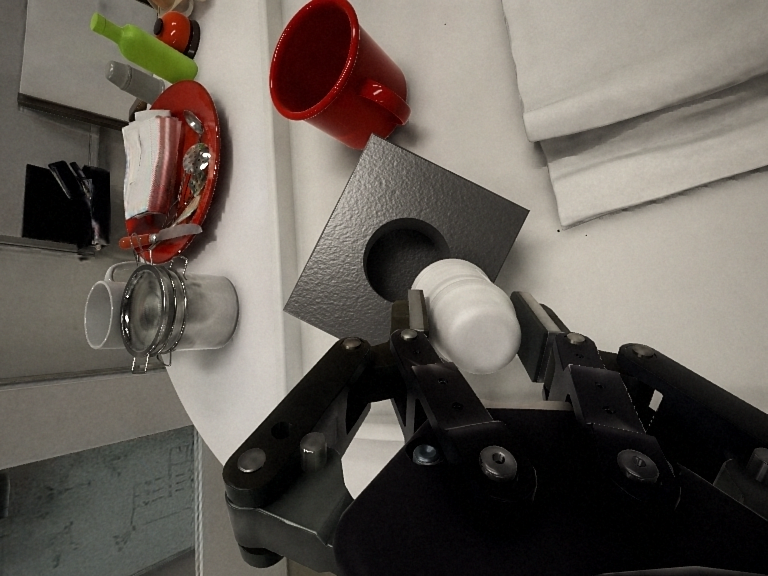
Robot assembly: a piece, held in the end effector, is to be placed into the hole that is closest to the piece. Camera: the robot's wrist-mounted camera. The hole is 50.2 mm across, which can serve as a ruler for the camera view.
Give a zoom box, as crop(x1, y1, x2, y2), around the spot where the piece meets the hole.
crop(310, 140, 640, 470)
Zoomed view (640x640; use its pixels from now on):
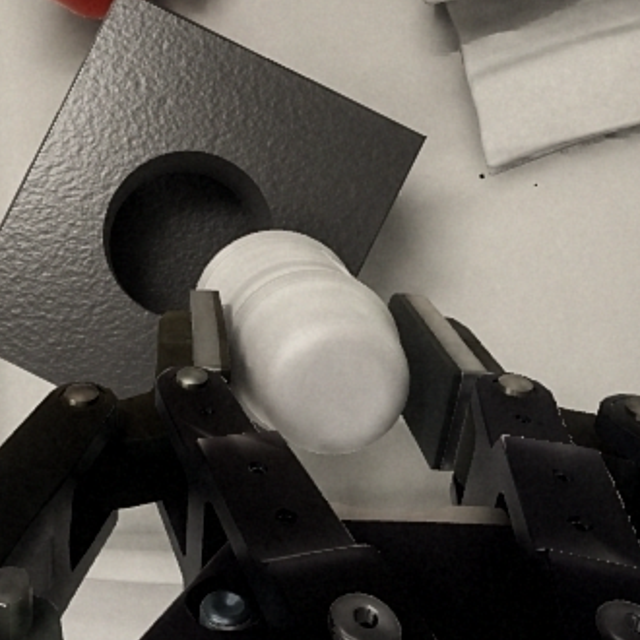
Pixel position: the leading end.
(273, 311)
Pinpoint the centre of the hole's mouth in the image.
(188, 235)
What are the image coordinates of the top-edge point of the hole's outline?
(188, 150)
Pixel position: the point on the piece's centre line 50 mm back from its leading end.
(311, 358)
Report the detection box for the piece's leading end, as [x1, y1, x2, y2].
[192, 230, 355, 389]
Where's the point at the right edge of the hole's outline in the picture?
(273, 235)
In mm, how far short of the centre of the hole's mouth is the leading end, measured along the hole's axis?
Unclear when looking along the axis: about 2 to 24 mm. A side view would settle it.
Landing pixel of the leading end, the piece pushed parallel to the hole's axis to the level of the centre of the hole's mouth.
(268, 310)
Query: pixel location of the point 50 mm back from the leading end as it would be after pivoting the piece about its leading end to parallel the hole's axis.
(314, 314)
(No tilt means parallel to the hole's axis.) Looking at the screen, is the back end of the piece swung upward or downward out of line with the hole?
downward
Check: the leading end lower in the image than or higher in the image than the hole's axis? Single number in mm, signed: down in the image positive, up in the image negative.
22.0
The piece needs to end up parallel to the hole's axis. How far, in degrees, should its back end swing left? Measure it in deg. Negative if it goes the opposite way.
-1
